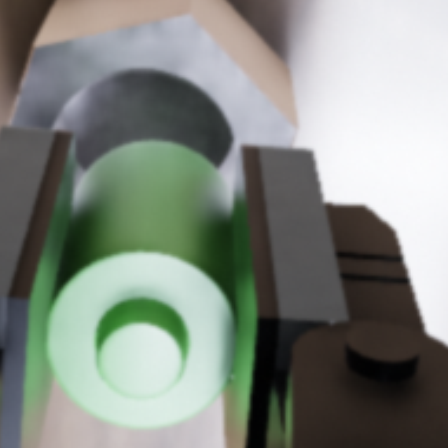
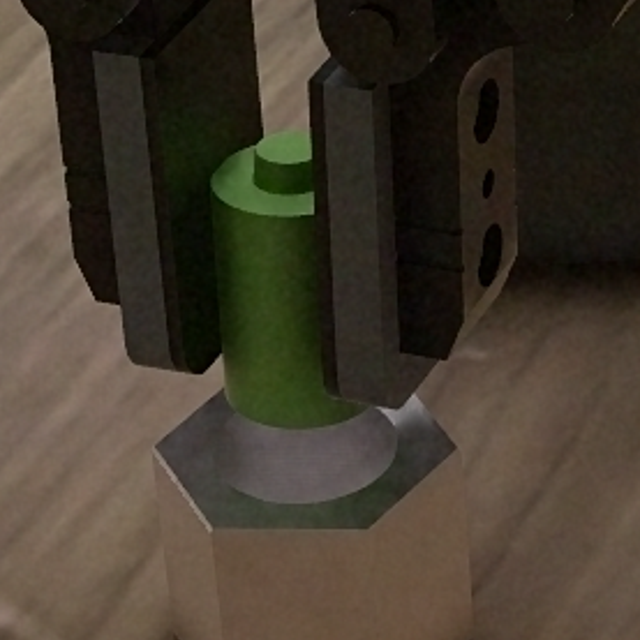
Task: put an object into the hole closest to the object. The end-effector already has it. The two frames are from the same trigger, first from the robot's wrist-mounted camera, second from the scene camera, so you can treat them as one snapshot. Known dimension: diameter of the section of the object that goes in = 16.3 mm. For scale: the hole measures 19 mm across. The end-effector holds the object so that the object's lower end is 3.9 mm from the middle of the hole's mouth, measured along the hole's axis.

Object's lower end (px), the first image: [153, 217]
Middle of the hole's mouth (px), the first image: [142, 161]
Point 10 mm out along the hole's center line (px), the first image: [136, 192]
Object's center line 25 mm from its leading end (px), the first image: [141, 344]
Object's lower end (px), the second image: [303, 389]
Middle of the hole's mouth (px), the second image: [305, 446]
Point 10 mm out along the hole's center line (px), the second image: [297, 367]
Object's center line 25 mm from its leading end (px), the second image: [291, 173]
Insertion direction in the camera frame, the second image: [0.11, 0.79, 0.60]
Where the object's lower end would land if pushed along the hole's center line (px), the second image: [306, 420]
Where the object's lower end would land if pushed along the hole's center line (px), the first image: [155, 204]

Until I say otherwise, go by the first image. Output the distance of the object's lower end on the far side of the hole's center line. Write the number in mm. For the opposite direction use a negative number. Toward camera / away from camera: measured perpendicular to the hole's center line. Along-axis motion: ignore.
+4

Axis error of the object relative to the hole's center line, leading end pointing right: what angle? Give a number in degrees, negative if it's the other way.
-1

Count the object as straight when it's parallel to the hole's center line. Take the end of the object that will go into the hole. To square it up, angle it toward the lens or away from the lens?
Away from the lens

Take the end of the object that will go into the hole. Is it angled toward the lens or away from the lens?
Toward the lens

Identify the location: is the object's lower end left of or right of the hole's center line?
Right
